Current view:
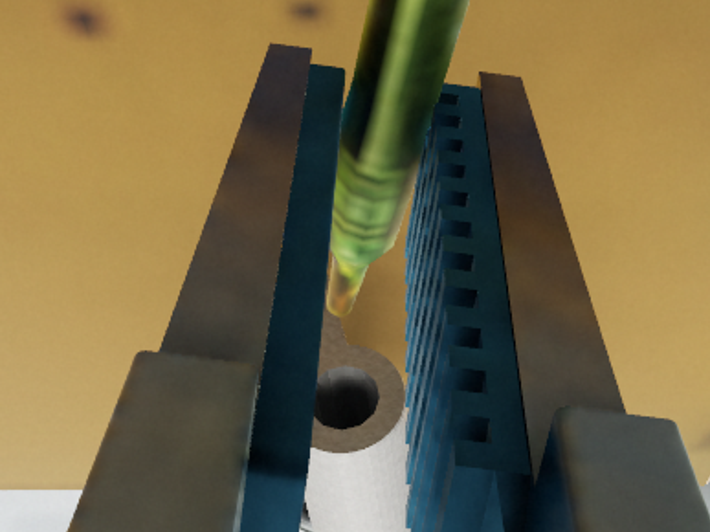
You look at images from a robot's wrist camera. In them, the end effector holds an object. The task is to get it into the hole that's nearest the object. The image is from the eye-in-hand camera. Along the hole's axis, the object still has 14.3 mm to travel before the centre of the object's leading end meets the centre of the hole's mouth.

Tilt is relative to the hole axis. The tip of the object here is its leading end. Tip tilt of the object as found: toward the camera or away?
As found, the tip is tilted 17° away from the camera.
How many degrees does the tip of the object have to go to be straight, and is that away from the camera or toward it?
17°, toward the camera
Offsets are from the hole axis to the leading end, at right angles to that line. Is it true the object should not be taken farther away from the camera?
Yes
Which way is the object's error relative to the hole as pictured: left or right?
Right
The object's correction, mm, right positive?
-2 mm
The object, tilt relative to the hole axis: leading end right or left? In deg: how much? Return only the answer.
8 degrees left
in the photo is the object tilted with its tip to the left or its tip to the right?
left
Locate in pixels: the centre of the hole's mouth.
(343, 397)
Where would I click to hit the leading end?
(339, 303)
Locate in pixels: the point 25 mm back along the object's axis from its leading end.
(360, 224)
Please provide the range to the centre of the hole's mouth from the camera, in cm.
16.3 cm
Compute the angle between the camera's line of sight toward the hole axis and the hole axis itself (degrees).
31
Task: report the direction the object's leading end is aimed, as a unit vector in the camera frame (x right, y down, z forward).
[-0.08, 0.45, 0.89]
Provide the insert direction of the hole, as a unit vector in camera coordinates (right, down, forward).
[0.10, 0.67, 0.73]
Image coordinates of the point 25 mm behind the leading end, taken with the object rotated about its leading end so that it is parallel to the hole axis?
(315, 167)
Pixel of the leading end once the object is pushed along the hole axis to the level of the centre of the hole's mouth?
(351, 367)
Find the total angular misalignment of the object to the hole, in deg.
19
